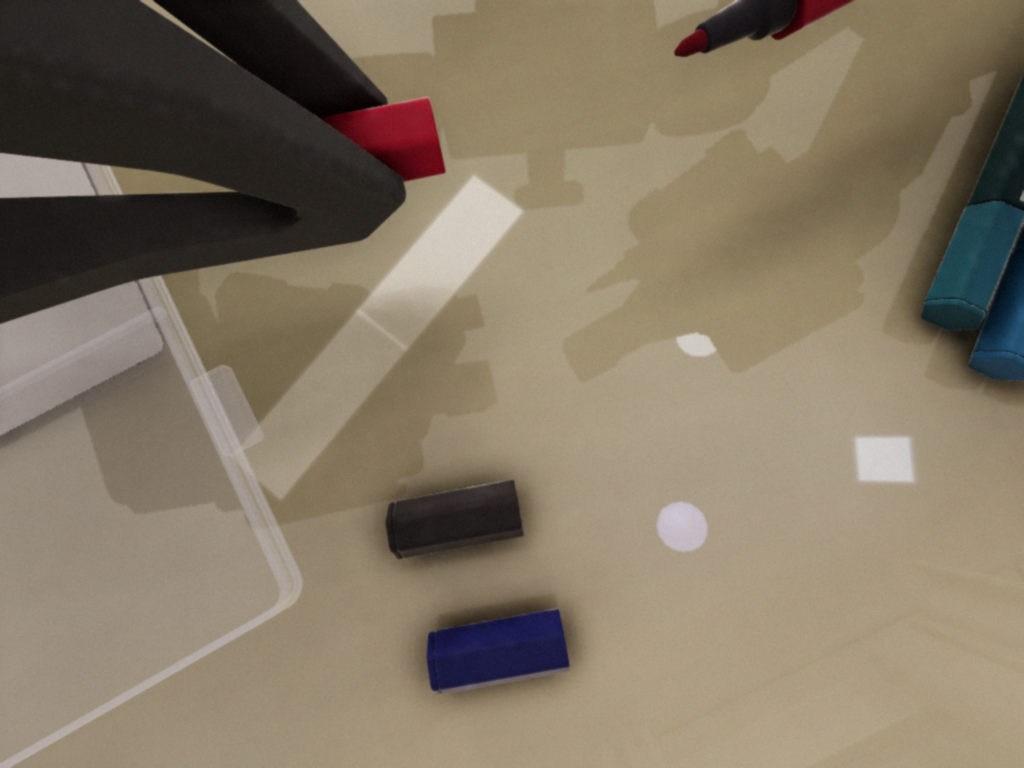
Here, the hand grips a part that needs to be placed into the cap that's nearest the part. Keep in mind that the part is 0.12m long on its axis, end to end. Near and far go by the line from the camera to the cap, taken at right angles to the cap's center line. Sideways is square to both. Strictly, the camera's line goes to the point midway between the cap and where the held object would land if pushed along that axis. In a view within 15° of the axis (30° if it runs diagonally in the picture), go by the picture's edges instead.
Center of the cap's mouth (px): [437, 135]
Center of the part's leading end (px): [674, 53]
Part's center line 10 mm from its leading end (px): [733, 22]
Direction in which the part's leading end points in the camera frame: [-0.87, 0.49, -0.07]
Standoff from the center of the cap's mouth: 35.3 mm
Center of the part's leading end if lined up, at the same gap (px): [660, 90]
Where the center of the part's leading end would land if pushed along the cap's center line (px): [430, 101]
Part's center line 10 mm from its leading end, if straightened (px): [741, 40]
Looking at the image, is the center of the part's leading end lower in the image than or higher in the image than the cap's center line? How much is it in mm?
4.4 mm higher
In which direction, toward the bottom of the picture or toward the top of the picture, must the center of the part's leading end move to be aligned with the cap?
Down
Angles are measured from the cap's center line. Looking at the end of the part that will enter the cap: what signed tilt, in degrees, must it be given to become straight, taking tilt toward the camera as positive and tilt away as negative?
-9.1°
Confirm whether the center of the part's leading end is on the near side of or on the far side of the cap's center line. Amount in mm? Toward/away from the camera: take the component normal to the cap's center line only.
Unclear from this view: somewhere between 18.0 mm to the near side and 3.0 mm to the far side. A closer look or another angle would help.
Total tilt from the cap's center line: 16.6 degrees
